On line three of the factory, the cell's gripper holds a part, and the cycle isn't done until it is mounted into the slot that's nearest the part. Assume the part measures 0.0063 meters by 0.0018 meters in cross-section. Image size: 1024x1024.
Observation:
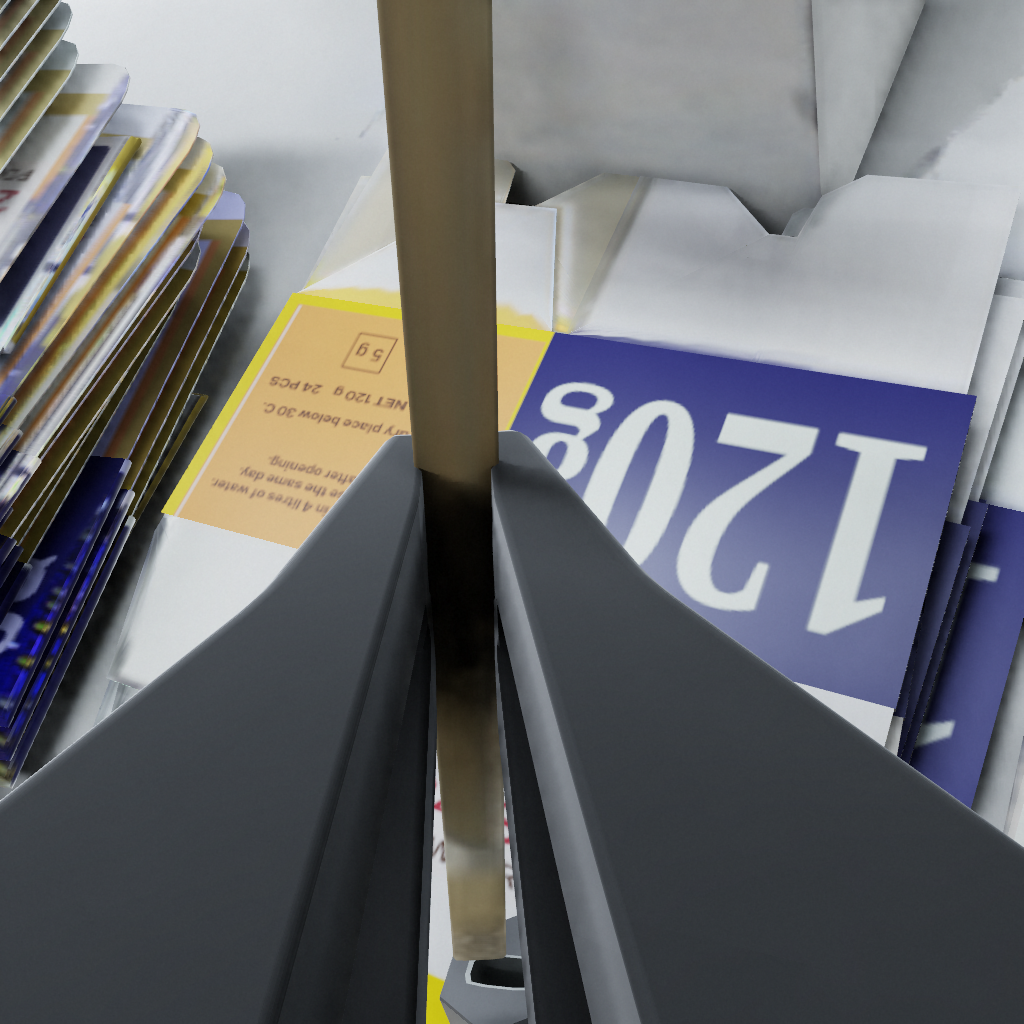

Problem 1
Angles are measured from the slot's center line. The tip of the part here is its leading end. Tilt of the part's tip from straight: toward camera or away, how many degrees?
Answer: Away, 12°
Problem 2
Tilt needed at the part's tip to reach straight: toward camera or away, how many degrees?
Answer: Toward, 12°
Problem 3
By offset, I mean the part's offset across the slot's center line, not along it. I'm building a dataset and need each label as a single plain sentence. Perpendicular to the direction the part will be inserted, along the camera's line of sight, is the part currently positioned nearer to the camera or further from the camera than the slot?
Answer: It is positioned nearer to the camera.
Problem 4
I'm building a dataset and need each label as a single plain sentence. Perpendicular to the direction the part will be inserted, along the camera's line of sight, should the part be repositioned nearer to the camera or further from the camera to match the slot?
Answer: It should be repositioned further from the camera.
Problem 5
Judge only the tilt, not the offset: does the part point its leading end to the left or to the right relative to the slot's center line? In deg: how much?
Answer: 9° left
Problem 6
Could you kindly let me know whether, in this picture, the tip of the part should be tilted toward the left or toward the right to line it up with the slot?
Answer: The tip should be tilted toward the right.
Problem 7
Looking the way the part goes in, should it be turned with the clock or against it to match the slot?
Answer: With it
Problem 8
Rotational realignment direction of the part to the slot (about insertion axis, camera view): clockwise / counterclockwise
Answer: clockwise
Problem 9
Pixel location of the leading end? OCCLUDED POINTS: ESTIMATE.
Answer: [479, 952]
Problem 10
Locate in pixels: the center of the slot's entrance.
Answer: [503, 971]
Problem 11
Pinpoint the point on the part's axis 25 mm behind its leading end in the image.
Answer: [474, 835]
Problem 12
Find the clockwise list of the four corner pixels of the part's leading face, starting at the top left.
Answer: [453, 946], [505, 944], [506, 958], [453, 961]
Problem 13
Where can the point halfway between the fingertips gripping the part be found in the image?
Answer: [459, 489]
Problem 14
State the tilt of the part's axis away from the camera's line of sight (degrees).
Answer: 27
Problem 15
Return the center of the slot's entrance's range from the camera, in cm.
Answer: 15.5 cm
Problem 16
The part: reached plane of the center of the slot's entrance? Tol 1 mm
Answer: No
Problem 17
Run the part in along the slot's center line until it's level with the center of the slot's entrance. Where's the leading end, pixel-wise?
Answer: [503, 1014]
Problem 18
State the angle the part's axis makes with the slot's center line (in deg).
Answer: 15
